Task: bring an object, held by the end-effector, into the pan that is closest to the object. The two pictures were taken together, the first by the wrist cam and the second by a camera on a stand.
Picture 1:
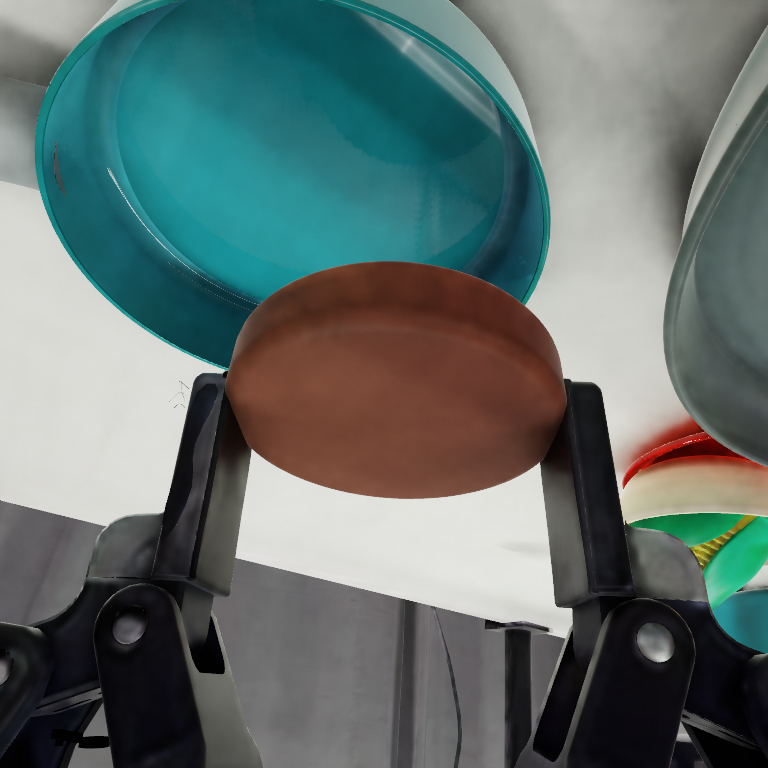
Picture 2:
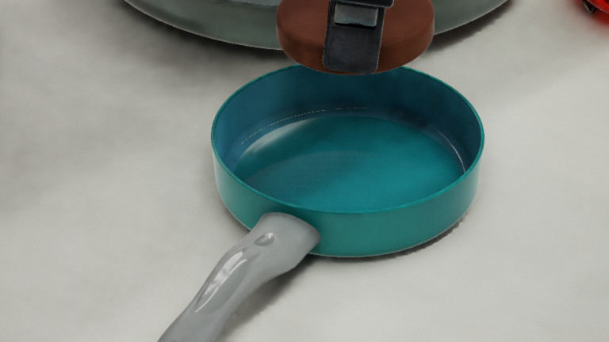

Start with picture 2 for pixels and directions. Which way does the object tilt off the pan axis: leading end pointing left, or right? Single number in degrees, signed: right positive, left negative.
1.9
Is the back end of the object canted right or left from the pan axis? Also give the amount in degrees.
1.9° left
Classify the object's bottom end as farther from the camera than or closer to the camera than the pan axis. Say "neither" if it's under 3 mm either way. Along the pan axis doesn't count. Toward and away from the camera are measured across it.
farther
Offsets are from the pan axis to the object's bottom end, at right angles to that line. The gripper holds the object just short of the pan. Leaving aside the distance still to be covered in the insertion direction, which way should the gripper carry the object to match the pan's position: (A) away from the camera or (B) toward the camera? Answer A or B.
B
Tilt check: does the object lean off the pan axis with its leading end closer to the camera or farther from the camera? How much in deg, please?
0.4° closer
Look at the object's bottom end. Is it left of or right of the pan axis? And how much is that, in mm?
2.8 mm right
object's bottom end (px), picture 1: (398, 375)
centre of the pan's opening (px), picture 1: (300, 258)
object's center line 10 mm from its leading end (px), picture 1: (396, 417)
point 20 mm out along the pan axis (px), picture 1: (287, 324)
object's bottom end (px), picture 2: (355, 36)
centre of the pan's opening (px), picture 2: (347, 132)
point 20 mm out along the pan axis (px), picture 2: (348, 91)
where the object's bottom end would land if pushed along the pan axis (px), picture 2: (354, 99)
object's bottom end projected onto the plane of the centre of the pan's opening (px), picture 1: (404, 264)
